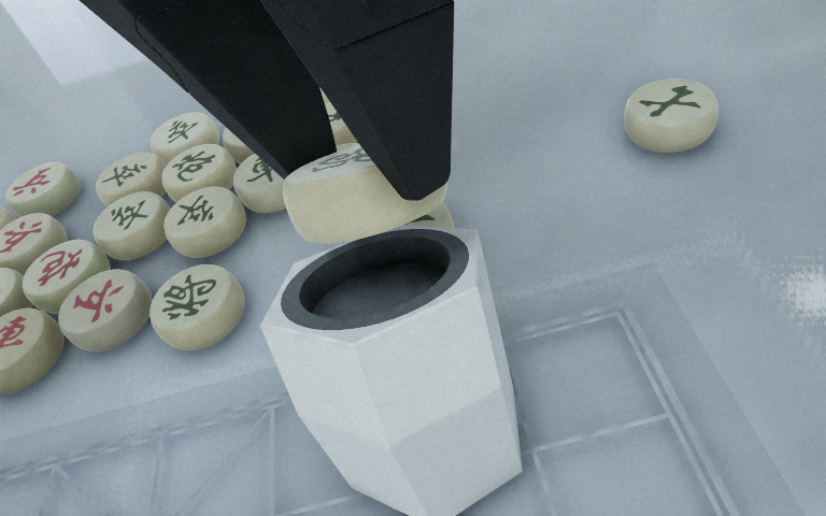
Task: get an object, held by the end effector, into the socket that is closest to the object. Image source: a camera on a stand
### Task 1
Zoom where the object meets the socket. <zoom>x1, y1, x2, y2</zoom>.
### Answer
<zoom>280, 50, 660, 430</zoom>
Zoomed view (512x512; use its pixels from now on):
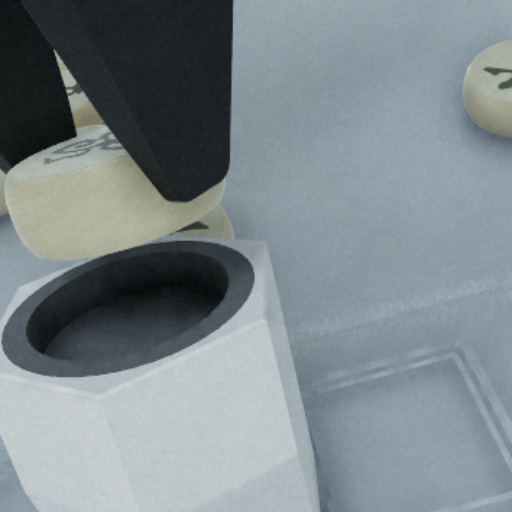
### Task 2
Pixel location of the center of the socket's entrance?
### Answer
(126,300)
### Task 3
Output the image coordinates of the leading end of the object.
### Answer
(127,219)
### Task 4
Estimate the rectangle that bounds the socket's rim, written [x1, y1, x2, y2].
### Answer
[26, 251, 229, 360]
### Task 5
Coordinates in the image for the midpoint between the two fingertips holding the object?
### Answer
(114,192)
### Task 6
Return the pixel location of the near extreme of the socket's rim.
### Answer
(140,350)
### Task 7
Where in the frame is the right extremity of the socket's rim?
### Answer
(226,269)
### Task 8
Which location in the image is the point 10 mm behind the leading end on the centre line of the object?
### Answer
(109,163)
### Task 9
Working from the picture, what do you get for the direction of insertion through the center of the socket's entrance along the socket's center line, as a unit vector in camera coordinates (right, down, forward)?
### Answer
[0.24, 0.87, 0.43]
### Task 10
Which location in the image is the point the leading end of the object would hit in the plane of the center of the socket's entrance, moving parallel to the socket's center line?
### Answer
(152,302)
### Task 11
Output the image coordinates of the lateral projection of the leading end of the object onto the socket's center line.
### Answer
(101,219)
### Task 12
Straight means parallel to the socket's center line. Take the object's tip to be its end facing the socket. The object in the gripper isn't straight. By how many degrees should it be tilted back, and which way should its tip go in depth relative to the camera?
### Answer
6°, tip away from the camera
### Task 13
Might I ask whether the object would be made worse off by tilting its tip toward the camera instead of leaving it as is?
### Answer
Yes
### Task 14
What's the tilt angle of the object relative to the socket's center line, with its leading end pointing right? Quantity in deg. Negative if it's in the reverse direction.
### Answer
1
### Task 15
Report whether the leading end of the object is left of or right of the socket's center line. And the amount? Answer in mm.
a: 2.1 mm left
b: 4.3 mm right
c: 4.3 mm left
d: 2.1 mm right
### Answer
b
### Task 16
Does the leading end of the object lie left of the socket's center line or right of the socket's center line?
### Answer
Right
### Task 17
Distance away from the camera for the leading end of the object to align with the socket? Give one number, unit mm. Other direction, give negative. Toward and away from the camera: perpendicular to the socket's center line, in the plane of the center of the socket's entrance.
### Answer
3.5
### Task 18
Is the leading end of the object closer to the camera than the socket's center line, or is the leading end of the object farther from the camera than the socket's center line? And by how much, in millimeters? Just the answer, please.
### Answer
3.5 mm closer
